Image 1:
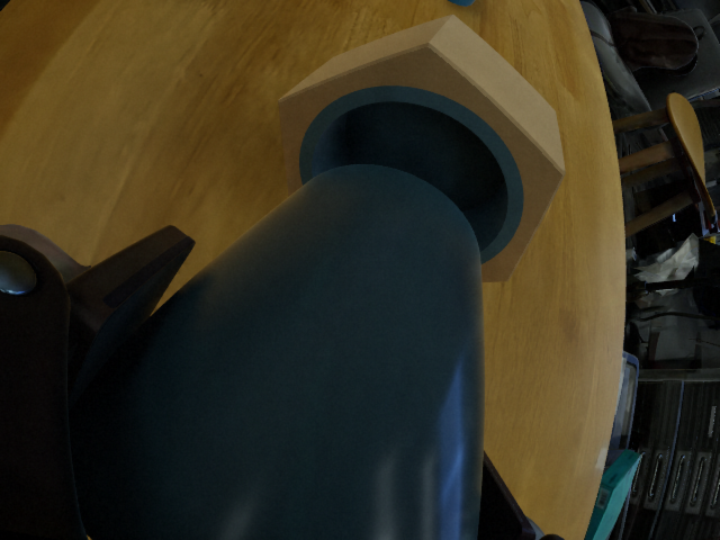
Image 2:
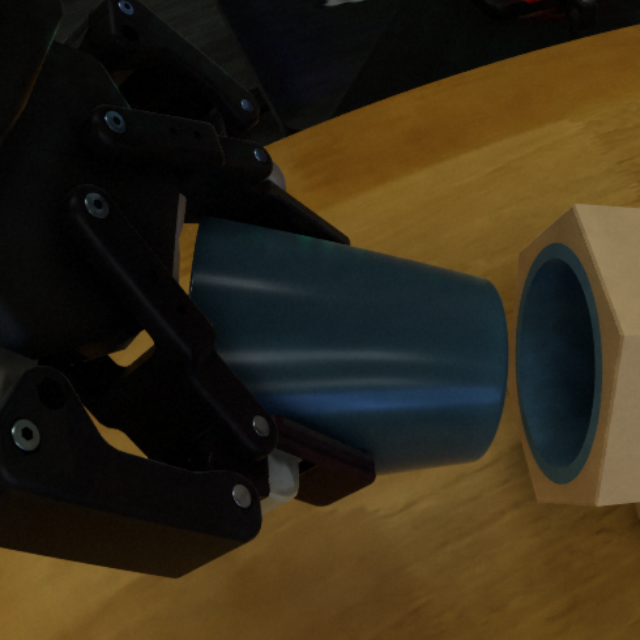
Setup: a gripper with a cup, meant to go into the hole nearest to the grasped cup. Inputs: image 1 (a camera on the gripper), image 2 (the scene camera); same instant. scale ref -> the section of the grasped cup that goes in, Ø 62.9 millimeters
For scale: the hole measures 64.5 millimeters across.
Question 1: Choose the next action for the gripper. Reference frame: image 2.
Tilt the cup's rear end 5° toward the bottom of the picture and 3° away from the viewer, pivoting on its leading end. Shift the cup 1.2 mm toward the top of the picture and 0.8 mm toward the viewer. Then guide it straight in.
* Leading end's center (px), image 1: x=380, y=250
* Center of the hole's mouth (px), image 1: x=404, y=196
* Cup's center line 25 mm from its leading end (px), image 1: x=349, y=318
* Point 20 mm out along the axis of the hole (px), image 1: x=385, y=239
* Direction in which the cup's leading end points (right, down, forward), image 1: [0.33, -0.67, 0.66]
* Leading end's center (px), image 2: x=478, y=370
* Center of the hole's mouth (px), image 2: x=552, y=363
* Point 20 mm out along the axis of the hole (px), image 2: x=489, y=365
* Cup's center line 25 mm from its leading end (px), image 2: x=396, y=366
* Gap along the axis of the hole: 23.2 mm
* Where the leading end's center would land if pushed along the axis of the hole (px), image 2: x=551, y=367
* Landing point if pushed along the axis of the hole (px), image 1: x=403, y=199
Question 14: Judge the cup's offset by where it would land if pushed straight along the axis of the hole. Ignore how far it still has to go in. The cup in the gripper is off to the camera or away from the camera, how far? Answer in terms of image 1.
Away from the camera, 1.4 mm.
